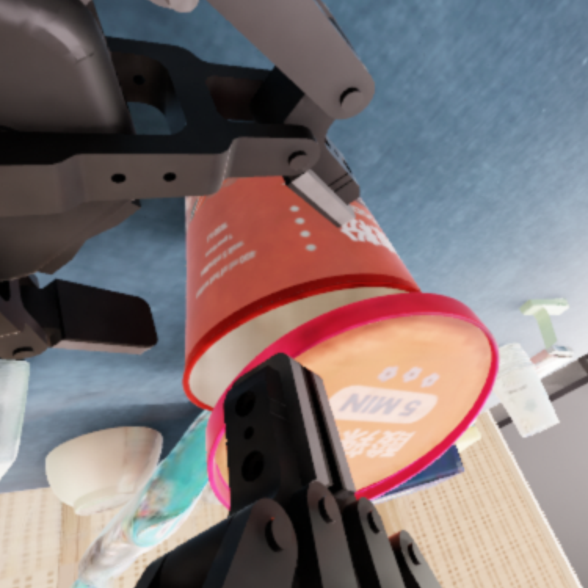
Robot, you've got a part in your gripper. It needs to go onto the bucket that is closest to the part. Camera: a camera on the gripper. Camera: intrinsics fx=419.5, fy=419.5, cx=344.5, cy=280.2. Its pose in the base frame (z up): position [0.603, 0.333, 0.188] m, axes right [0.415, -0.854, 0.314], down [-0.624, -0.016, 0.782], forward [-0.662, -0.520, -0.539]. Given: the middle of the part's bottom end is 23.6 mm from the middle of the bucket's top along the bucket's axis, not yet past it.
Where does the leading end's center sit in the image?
(357, 404)
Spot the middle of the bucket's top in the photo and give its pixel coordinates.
(317, 361)
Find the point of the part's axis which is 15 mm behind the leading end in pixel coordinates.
(370, 435)
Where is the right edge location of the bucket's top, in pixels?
(435, 320)
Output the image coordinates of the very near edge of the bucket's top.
(292, 297)
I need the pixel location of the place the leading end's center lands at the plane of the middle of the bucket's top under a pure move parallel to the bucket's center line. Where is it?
(339, 354)
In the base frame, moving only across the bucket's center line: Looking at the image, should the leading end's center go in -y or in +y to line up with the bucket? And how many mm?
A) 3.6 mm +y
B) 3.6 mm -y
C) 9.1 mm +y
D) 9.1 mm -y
C
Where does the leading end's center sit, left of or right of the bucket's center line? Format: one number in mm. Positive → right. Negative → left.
+10.3
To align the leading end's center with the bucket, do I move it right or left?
Left
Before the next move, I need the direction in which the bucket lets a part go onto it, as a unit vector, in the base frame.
[0.00, 0.00, -1.00]
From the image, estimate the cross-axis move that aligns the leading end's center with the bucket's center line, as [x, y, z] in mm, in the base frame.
[-4.8, 9.1, 0.0]
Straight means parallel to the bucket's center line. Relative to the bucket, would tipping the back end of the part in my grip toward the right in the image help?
No
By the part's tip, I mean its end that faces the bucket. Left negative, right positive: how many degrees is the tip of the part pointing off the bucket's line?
-3°
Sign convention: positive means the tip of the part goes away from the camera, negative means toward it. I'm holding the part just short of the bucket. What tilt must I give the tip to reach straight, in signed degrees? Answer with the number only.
-14
